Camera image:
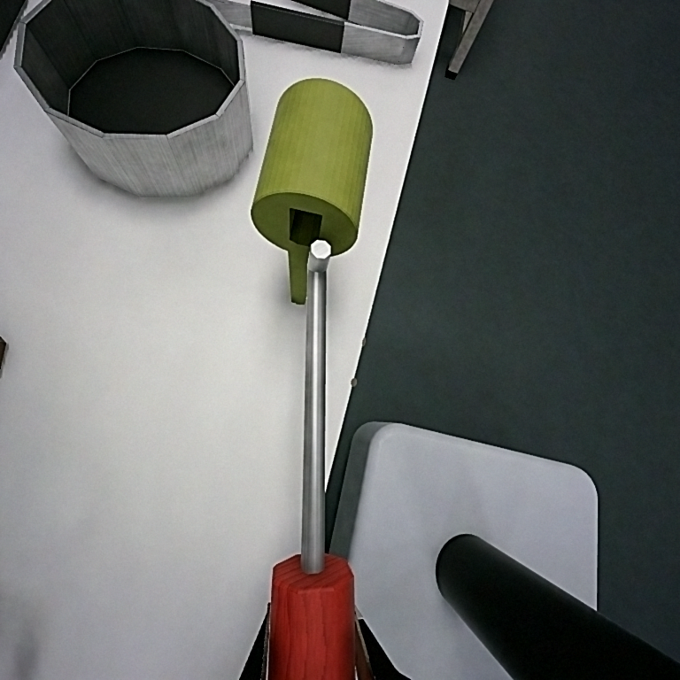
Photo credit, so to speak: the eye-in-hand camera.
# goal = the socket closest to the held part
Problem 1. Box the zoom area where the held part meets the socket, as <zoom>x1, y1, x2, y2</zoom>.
<zoom>160, 140, 470, 450</zoom>
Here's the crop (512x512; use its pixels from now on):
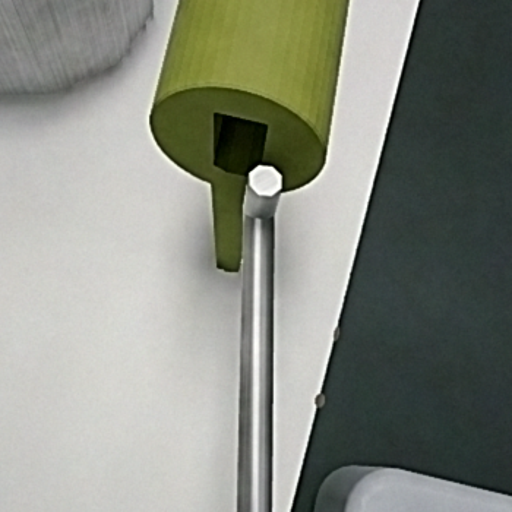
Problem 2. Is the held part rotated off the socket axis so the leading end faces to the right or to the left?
left
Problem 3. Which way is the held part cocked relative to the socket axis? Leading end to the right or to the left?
left
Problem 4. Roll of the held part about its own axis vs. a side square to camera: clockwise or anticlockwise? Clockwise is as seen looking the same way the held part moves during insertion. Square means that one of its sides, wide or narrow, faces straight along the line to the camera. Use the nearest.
clockwise
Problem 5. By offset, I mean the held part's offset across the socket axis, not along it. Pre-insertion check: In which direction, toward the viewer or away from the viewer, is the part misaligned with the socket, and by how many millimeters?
Away from the viewer, 3.3 mm
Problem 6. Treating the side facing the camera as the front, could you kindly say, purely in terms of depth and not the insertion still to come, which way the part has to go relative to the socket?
Toward the front
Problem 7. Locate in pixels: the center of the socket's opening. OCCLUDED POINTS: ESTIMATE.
(238,148)
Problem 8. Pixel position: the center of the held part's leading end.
(261,186)
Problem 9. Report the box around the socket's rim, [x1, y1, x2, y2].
[213, 112, 267, 176]
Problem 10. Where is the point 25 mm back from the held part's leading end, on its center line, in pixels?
(259,293)
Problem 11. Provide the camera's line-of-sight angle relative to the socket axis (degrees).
58
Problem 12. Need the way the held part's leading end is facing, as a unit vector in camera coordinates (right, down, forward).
[0.00, -0.97, 0.24]
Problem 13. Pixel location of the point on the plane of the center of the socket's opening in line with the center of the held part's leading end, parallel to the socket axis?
(265,163)
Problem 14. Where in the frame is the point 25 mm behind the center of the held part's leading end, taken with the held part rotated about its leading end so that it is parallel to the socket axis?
(242,291)
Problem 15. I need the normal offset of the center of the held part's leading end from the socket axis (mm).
7.2
